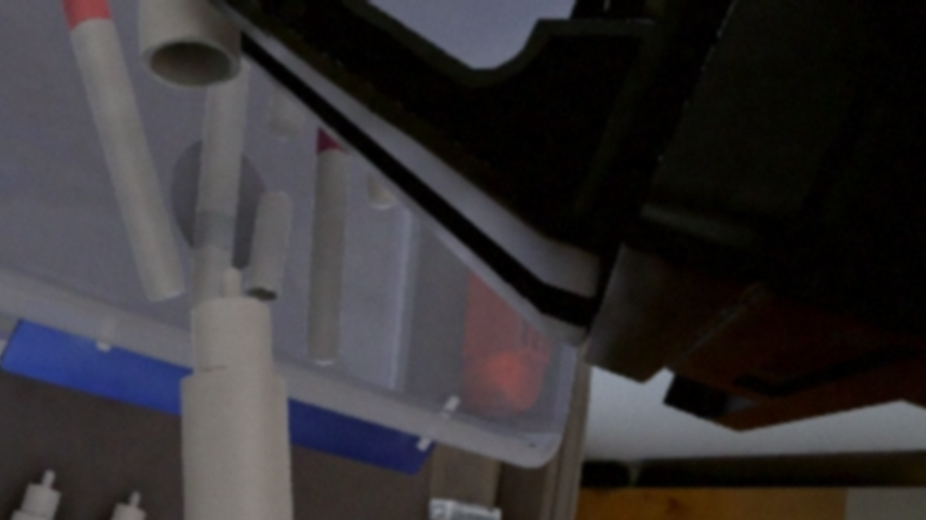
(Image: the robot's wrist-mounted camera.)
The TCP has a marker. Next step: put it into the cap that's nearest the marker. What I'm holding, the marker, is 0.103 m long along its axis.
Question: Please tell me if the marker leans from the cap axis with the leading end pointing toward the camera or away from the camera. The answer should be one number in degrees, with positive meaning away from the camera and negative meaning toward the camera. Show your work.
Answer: If it were straight, the marker would be seen about 75° from end-on
It's seen about 65° from end-on
Its back end leans 75 - 65 = 10° toward the camera, so its leading end points away from the camera
=> 10
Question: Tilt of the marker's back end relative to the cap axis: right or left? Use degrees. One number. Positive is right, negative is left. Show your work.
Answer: Leading end at (229, 267)
20 mm back along its center line: (234, 414)
If it were straight, that would be at (230, 418)
The difference has a component of 3.9 px right
At about 7.61 px/mm, that's 3.9 / 7.61 = 0.5 mm
Its back end leans asin(0.5 / 20) = 1° that way, so its leading end points left
=> 1
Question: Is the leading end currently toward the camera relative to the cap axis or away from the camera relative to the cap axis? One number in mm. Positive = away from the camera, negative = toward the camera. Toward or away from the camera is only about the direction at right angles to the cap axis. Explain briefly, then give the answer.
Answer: Leading end at (229, 267), cap at (190, 65)
Gap along the axis ≈ 28.3 mm
Pushed straight in, it lands at (227, 46)
Its miss has a component of 19.2 px toward the camera
Scale that way ≈ 4.13 px/mm
Offset = 19.2 / 4.13 = 4.6 mm
=> -4.6
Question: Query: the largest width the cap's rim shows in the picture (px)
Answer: 82 px
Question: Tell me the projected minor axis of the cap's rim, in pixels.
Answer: 44 px
